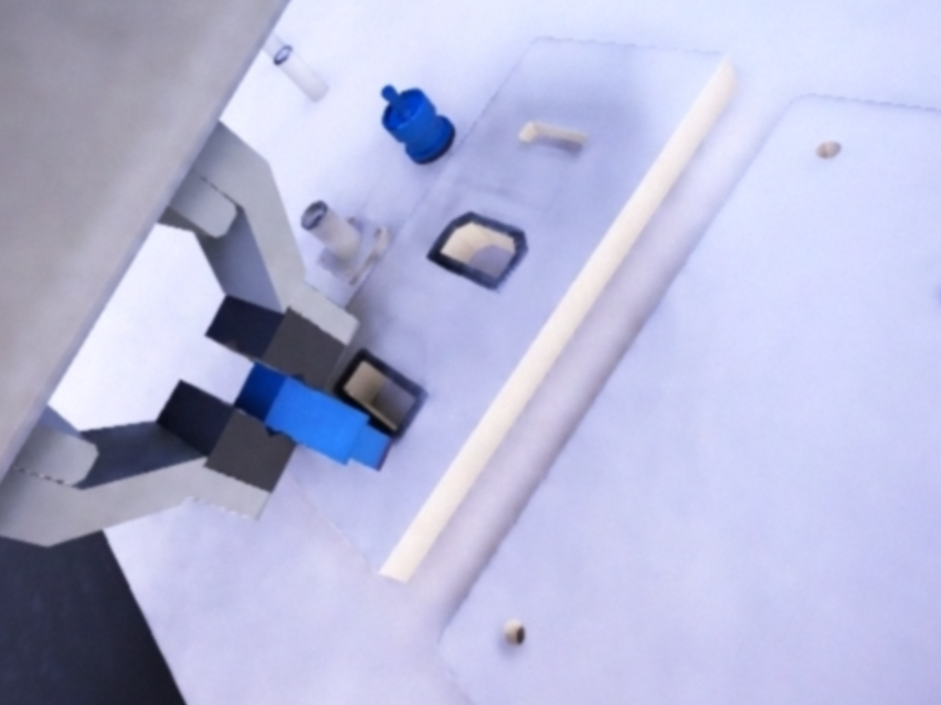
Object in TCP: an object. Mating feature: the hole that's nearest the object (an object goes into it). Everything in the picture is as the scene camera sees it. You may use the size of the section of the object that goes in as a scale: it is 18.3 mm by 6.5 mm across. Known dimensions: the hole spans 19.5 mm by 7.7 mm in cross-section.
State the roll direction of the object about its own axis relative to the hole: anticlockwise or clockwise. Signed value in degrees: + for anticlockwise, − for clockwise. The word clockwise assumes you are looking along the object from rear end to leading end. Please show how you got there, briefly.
Across its leading end, its midline runs from (347, 455) to (362, 424)
Matched to the hole, that would run from (345, 454) to (364, 425)
So it's rolled about 11° anticlockwise
=> +11
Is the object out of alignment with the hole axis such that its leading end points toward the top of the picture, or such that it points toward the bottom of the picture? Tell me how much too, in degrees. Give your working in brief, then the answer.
Leading end at (354, 439)
20 mm back along its center line: (284, 404)
If it were straight, that would be at (285, 402)
The difference has a component of 2.0 px toward the bottom of the picture
At about 5.83 px/mm, that's 2.0 / 5.83 = 0.3 mm
Its rear end leans asin(0.3 / 20) = 1° that way, so its leading end points toward the top of the picture
=> up, 1°
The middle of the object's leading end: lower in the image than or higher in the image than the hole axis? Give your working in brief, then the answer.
Leading end at (354, 439), hole at (377, 393)
Gap along the axis ≈ 4.0 mm
Pushed straight in, it lands at (366, 446)
Its miss has a component of 51.3 px toward the bottom of the picture
Scale that way ≈ 5.03 px/mm
Offset = 51.3 / 5.03 = 10.2 mm
=> lower
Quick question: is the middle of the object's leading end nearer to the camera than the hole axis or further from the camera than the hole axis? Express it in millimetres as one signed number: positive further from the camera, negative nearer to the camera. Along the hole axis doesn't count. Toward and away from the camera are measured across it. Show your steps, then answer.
Leading end at (354, 439), hole at (377, 393)
Gap along the axis ≈ 4.0 mm
Pushed straight in, it lands at (366, 446)
Its miss has a component of 17.4 px nearer to the camera
Scale that way ≈ 3.65 px/mm
Offset = 17.4 / 3.65 = 4.8 mm
=> -4.8
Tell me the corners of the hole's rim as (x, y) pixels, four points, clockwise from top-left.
(361, 358), (417, 398), (394, 431), (340, 387)
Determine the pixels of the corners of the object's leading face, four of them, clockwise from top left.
(332, 410), (394, 439), (379, 472), (317, 440)
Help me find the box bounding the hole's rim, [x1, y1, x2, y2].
[340, 358, 417, 431]
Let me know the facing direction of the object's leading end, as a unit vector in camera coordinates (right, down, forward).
[0.59, 0.46, 0.67]
